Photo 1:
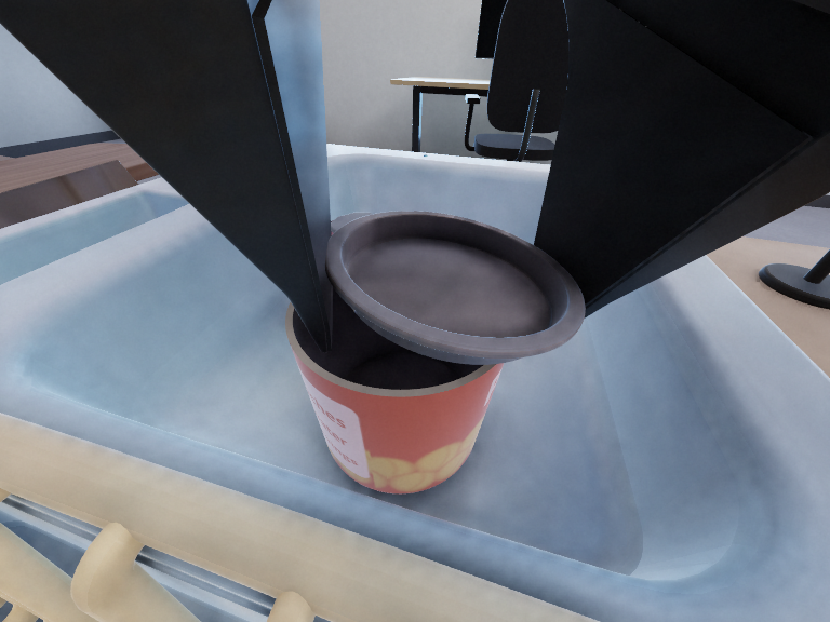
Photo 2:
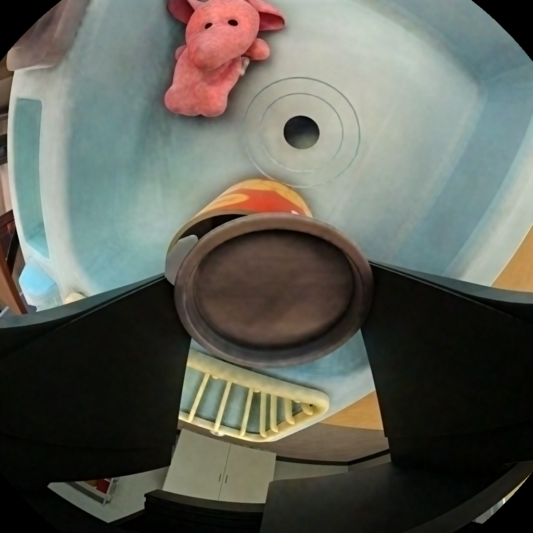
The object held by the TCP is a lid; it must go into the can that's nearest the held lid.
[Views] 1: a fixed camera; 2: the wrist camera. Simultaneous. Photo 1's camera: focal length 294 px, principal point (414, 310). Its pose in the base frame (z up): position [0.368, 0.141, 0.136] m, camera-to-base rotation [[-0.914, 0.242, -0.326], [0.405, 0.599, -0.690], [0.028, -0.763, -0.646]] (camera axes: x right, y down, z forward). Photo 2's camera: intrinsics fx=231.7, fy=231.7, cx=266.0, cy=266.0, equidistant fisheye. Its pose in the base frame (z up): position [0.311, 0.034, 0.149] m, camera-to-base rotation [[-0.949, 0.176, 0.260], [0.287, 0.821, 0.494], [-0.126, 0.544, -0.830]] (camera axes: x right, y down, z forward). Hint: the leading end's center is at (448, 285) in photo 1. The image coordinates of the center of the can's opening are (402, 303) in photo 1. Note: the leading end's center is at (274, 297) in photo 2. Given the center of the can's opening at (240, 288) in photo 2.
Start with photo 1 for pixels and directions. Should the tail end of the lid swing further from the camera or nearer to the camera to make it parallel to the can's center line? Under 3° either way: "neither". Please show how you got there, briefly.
Leading end at (448, 285)
10 mm back along its center line: (457, 254)
If it were straight, that would be at (452, 254)
The difference has a component of 0.8 px further from the camera
At about 1.92 px/mm, that's 0.8 / 1.92 = 0.4 mm
Its tail end leans asin(0.4 / 10) = 2° that way, so its leading end points nearer to the camera
Answer: neither
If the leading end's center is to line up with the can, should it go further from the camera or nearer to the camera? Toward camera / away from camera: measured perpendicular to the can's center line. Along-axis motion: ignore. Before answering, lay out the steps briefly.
Photo 1: leading end at (448, 285), can at (402, 303)
Photo 2: leading end at (274, 297), can at (240, 288)
Let g be the gap along the axis, d the offset away from photo 1's camera, and s the offset to the right in photo 1
s ≈ 12.7 mm
In photo 1 it looks 4.9 mm out along the axis: 0.78 g + 0.62 d - 0.06 s = 4.9
In photo 2 it looks -1.0 mm out along the axis: 0.66 g - 0.75 d - 0.1 s = -1.0
Solving: g = 4.4 mm, d = 3.5 mm
Answer: Nearer
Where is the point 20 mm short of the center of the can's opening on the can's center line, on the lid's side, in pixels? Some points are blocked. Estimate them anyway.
(402, 237)
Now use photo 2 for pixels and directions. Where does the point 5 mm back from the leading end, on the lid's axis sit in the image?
(275, 307)
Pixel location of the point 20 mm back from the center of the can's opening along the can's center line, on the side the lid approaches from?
(227, 328)
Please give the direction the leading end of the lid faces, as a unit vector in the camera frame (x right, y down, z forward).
[-0.02, -0.54, 0.84]
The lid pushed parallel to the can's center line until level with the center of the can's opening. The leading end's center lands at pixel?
(275, 289)
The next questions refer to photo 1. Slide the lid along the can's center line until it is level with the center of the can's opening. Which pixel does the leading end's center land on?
(446, 298)
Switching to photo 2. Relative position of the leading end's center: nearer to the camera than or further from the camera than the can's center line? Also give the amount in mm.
Nearer, 3.8 mm
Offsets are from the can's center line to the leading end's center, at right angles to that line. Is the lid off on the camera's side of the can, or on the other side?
the camera's side
